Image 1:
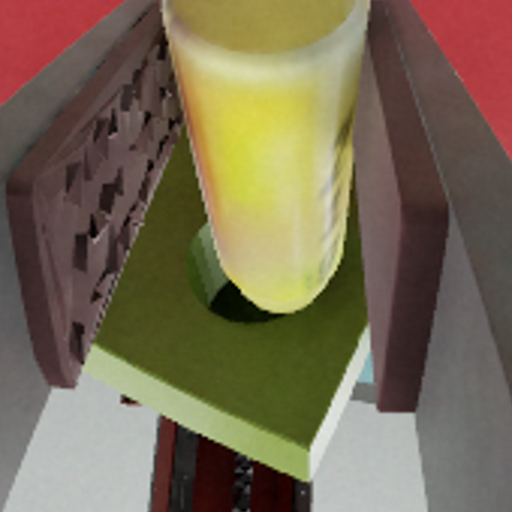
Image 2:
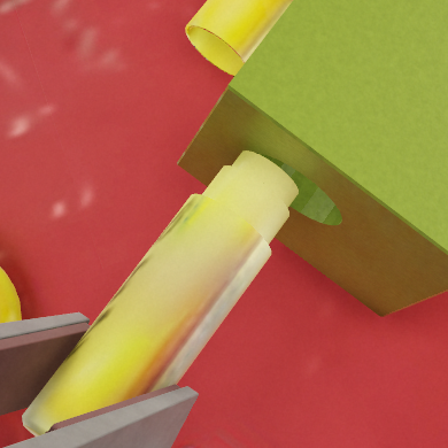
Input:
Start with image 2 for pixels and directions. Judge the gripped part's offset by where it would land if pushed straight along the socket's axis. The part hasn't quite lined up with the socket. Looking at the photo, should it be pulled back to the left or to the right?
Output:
It should be pulled back to the right.
